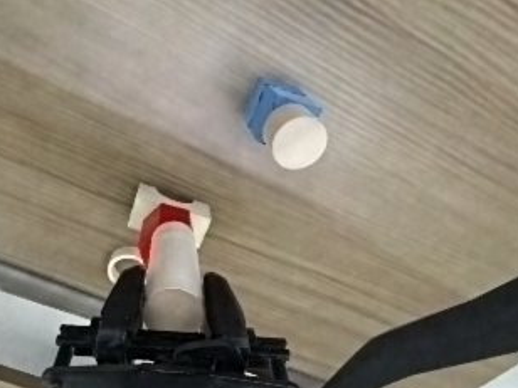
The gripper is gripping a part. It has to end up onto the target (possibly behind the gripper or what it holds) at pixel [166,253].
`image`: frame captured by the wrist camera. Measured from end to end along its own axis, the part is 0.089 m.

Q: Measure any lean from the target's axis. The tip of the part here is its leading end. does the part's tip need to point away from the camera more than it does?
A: no
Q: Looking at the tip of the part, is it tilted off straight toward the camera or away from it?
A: Away
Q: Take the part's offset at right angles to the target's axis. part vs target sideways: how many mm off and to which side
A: 5 mm, right
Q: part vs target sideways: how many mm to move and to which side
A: 5 mm, left
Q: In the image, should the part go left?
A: Yes
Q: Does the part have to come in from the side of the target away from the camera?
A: No
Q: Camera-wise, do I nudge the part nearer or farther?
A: farther
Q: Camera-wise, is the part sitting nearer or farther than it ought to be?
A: nearer
